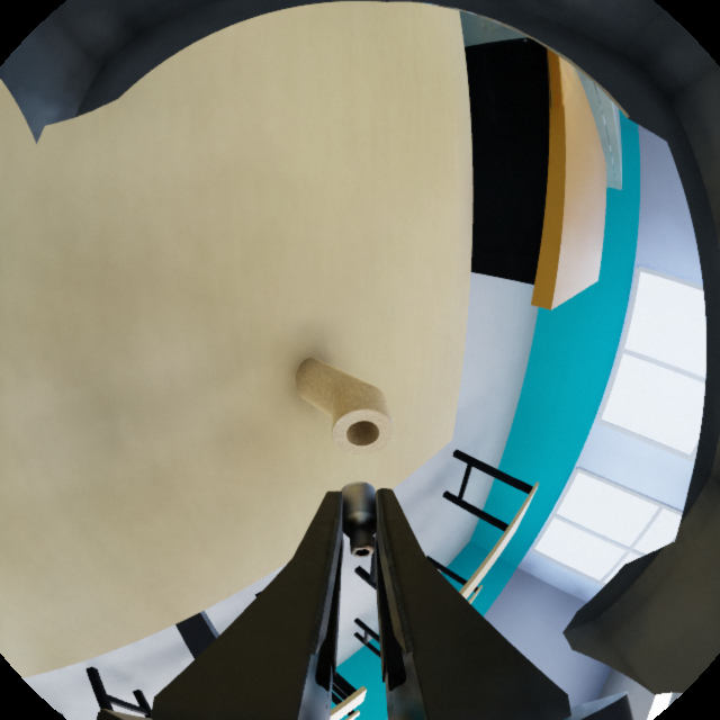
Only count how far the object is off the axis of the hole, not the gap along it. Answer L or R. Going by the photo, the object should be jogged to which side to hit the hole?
R
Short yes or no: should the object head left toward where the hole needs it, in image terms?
No
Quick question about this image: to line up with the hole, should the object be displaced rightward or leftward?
It should be displaced rightward.
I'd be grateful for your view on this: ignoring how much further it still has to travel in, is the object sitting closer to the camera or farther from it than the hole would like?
farther
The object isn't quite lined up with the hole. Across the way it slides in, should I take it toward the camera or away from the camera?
toward
